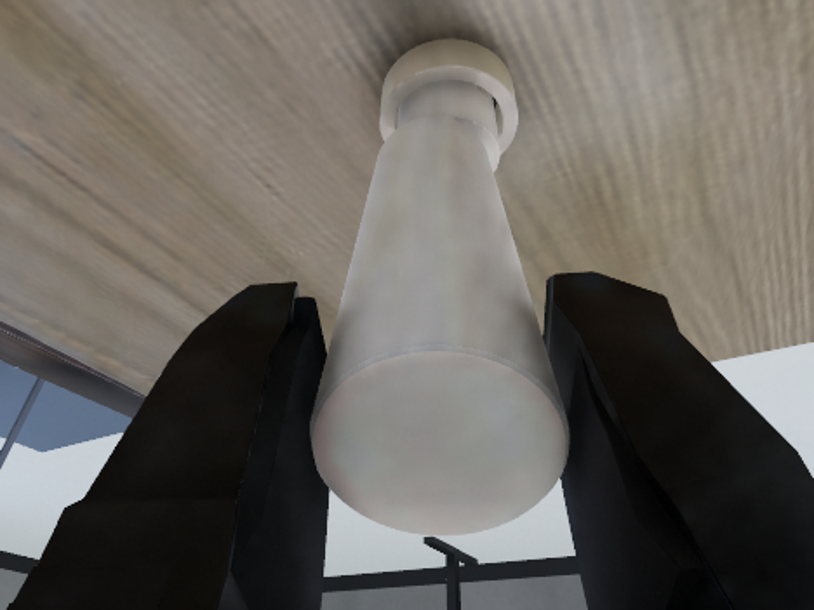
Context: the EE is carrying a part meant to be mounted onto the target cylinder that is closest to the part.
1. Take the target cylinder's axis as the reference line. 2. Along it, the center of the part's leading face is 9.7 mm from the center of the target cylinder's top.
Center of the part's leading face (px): [432, 171]
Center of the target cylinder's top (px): [447, 159]
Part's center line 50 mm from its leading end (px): [435, 270]
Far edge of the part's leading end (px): [434, 222]
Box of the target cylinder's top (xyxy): [396, 117, 500, 196]
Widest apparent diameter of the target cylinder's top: 105 px
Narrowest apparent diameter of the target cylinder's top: 78 px
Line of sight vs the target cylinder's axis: 41 degrees
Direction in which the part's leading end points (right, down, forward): [0.05, -0.42, 0.91]
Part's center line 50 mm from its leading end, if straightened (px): [435, 343]
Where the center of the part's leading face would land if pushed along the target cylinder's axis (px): [432, 147]

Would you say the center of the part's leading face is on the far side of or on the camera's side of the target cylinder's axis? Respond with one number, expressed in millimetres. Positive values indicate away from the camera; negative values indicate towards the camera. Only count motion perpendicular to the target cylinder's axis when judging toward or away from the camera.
-4.6

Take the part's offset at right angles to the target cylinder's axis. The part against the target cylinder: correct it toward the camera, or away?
away

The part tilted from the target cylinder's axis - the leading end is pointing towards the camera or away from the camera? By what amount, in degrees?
Away, 22 degrees

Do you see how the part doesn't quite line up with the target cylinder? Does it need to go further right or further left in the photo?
It needs to go further right.
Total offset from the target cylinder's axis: 6.2 mm
